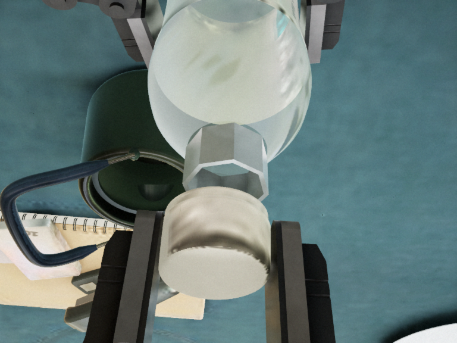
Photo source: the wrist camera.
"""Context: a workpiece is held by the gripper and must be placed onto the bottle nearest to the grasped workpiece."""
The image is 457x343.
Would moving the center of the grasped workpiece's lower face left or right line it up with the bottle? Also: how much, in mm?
2.3 mm right
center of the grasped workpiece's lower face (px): [216, 217]
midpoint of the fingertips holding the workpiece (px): [215, 252]
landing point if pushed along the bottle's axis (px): [217, 197]
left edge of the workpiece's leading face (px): [164, 215]
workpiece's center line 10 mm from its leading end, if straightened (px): [215, 246]
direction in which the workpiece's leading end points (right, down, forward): [0.02, -0.77, 0.64]
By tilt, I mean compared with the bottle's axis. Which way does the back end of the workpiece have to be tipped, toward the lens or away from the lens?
Toward the lens
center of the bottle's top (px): [225, 189]
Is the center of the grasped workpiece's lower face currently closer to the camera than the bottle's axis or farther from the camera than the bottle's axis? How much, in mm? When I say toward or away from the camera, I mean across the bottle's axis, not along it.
4.0 mm farther
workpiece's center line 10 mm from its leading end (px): [215, 247]
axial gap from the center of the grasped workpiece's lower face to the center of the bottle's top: 7.5 mm
